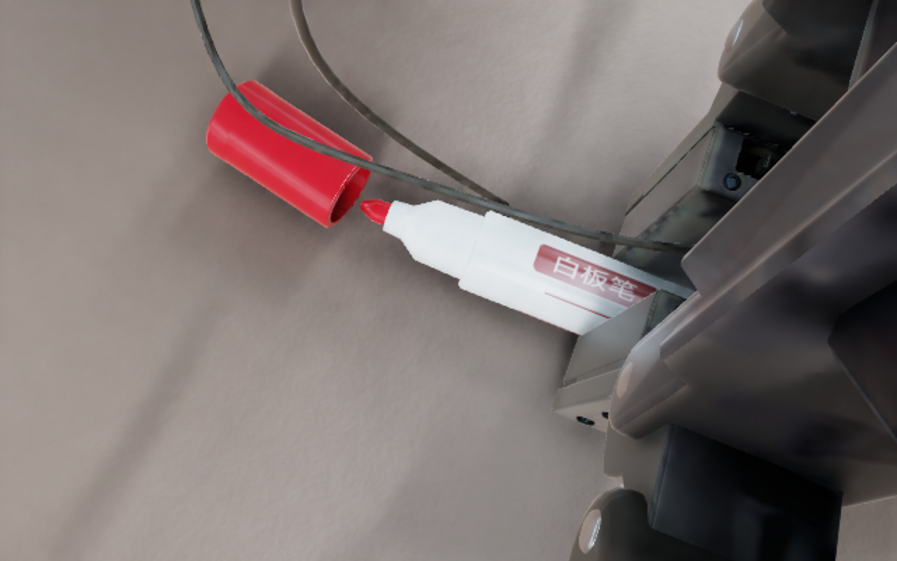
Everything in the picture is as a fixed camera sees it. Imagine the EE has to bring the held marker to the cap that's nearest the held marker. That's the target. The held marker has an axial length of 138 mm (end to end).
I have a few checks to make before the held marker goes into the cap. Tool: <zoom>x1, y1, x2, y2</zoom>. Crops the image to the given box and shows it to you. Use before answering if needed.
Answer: <zoom>300, 120, 500, 320</zoom>
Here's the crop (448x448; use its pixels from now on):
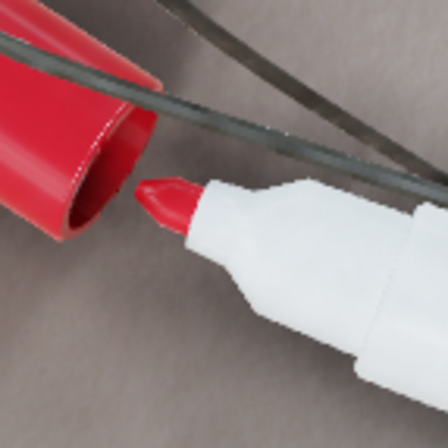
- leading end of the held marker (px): (138, 188)
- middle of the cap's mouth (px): (113, 164)
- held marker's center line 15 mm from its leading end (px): (292, 250)
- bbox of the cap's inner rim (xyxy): [68, 97, 157, 229]
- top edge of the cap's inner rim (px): (155, 98)
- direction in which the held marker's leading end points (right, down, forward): [-0.93, -0.37, 0.03]
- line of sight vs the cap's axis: 76.9°
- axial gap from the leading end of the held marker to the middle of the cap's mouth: 3 mm
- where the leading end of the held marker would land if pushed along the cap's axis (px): (113, 172)
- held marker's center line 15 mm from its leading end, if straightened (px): (276, 280)
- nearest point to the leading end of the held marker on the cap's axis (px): (138, 180)

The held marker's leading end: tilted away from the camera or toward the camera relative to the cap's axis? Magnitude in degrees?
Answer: toward, 2.1°
